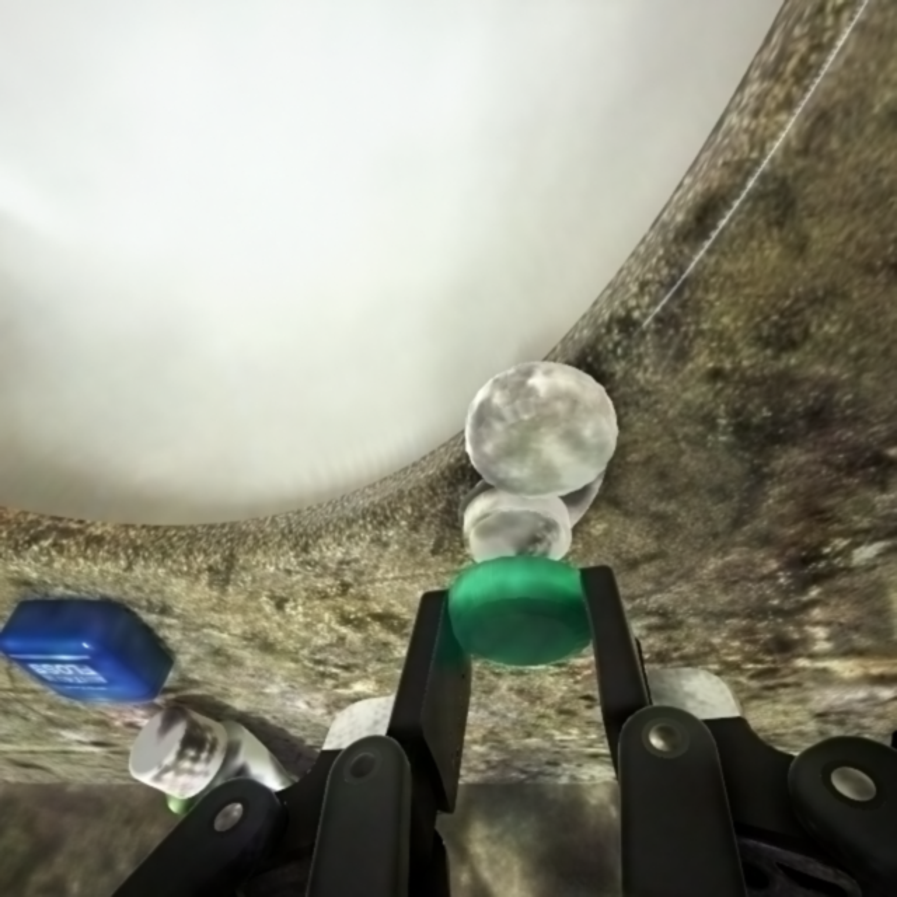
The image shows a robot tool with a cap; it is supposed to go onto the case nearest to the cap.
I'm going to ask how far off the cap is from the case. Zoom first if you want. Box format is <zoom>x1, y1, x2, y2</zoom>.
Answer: <zoom>410, 440, 650, 680</zoom>
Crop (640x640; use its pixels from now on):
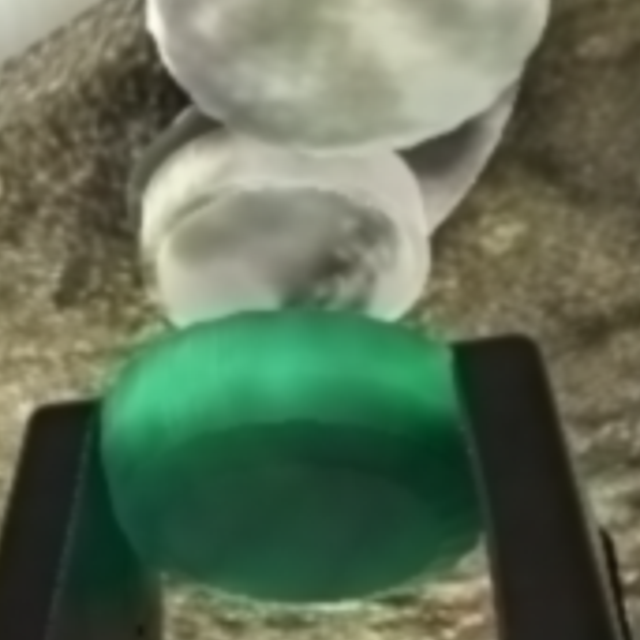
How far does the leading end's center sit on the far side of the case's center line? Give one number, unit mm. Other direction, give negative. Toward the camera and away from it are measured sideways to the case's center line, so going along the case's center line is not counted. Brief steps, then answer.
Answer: Leading end at (293,420), case at (284,273)
Gap along the axis ≈ 18.0 mm
Pushed straight on, it lands at (281,248)
Its miss has a component of 24.7 px toward the camera
Scale that way ≈ 6.72 px/mm
Offset = 24.7 / 6.72 = 3.7 mm
Answer: -3.7
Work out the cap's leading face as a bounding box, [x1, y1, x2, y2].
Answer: [101, 303, 491, 518]
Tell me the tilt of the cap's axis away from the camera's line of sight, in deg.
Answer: 58
